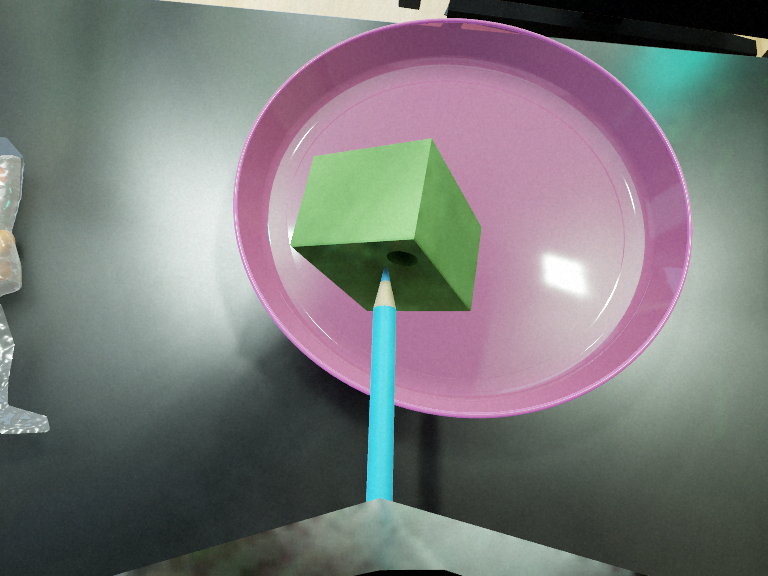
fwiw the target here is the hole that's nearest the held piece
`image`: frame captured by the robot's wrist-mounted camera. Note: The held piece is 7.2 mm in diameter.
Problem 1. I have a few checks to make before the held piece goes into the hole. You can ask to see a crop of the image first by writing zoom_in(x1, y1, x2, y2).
zoom_in(340, 210, 460, 330)
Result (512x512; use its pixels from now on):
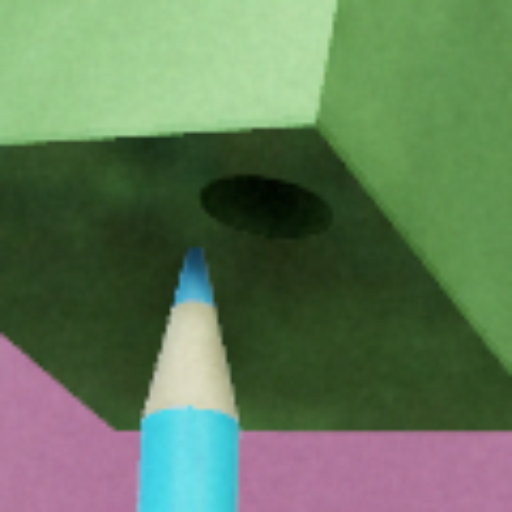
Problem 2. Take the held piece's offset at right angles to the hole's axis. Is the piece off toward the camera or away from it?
away
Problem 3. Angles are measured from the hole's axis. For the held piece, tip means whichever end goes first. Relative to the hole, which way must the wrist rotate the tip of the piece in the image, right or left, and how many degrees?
Right, 8.6 degrees
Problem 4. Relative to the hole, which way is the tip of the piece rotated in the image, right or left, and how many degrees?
Left, 8.6 degrees
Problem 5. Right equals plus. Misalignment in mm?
-4.7 mm
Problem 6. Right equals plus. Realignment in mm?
4.7 mm
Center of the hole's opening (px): (266, 208)
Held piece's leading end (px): (195, 247)
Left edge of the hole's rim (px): (198, 195)
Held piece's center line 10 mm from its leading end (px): (192, 368)
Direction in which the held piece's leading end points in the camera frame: [0.03, -0.92, 0.40]
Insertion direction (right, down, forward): [0.18, -0.91, 0.38]
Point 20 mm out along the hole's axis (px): (220, 457)
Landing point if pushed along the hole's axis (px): (200, 222)
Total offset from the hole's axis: 6.6 mm
